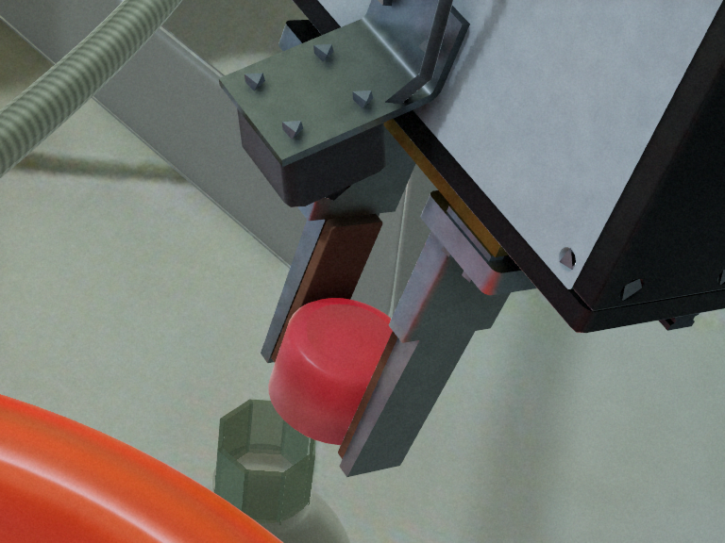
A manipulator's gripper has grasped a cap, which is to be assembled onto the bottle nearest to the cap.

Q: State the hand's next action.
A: Swing the cap's tail end 10 degrees to the left and 6 degrees toward the viewer, pivoting on its bottom. Move the cap 14.1 mm to the left and 4.9 mm toward the viewer. Then push it straight on.
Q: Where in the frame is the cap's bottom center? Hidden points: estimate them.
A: (328, 404)
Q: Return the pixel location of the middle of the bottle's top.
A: (267, 437)
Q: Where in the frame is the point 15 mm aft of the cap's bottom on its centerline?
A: (344, 360)
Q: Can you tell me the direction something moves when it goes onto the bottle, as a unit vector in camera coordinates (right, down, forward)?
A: [-0.10, 0.71, 0.70]
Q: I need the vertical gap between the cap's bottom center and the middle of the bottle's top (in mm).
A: 9.4
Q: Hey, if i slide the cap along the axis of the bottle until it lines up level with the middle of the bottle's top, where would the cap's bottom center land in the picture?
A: (324, 428)
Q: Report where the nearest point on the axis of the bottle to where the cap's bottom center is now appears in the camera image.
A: (269, 412)
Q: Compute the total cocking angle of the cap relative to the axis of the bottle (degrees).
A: 11
